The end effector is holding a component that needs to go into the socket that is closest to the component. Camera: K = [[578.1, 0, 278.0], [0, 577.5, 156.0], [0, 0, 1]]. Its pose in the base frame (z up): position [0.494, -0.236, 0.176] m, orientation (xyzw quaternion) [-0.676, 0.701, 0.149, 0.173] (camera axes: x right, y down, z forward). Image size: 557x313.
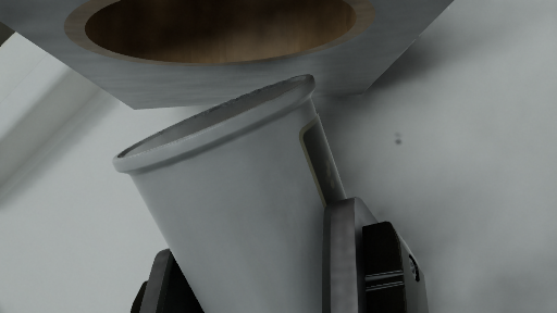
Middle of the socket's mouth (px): (223, 31)
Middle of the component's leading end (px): (212, 114)
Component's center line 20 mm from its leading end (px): (248, 197)
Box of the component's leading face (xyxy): [110, 73, 311, 160]
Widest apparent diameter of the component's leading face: 219 px
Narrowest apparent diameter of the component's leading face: 17 px
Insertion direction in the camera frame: [-0.07, -1.00, 0.06]
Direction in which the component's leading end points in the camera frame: [-0.38, -0.91, -0.19]
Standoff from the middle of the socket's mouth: 11.9 mm

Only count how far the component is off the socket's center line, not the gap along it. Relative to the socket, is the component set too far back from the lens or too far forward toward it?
Too far back from the lens, 21.5 mm.

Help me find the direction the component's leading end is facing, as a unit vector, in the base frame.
[0.91, 0.22, 0.36]

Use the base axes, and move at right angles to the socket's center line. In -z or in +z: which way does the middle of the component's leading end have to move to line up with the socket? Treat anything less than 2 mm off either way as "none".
+z

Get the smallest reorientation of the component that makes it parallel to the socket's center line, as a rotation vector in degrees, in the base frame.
[-1, 21, -10]

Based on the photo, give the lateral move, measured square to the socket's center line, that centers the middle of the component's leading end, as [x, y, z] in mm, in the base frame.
[0.7, -14.1, 16.6]

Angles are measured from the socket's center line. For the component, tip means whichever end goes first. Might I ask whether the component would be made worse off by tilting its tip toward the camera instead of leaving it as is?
Yes

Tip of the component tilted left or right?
Left
